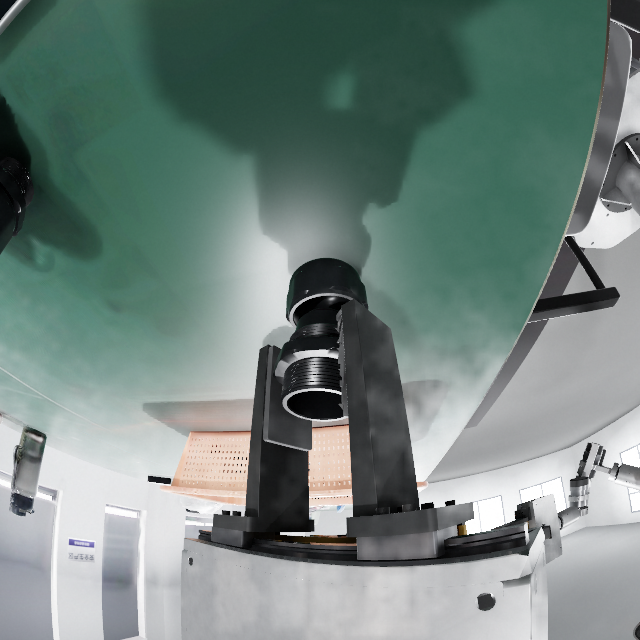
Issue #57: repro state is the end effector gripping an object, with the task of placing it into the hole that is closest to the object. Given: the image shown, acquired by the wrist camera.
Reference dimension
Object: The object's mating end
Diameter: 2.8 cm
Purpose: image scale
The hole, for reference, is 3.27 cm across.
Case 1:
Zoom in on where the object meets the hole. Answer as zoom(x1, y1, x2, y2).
zoom(220, 280, 410, 470)
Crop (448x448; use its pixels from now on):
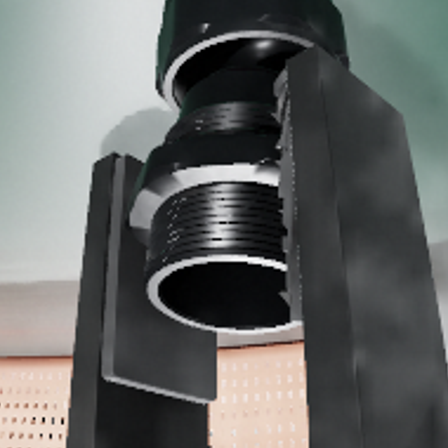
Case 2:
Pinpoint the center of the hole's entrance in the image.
(252, 89)
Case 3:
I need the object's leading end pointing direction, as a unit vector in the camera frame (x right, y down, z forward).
[0.06, -0.75, 0.66]
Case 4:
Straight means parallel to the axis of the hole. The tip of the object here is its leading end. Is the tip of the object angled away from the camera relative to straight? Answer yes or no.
yes
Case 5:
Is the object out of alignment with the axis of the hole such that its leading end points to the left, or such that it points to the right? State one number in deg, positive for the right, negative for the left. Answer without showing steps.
5
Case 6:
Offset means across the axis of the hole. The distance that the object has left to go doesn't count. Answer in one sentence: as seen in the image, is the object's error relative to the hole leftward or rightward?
Its error is leftward.
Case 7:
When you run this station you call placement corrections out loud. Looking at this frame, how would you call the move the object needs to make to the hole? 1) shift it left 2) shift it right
2
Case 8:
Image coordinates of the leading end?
(248, 98)
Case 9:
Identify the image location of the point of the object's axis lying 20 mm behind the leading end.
(244, 177)
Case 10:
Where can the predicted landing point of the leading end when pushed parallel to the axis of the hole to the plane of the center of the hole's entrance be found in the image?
(248, 88)
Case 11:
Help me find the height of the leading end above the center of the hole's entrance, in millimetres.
2.5
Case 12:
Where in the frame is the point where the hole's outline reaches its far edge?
(254, 132)
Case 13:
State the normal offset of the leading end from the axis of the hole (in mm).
0.9
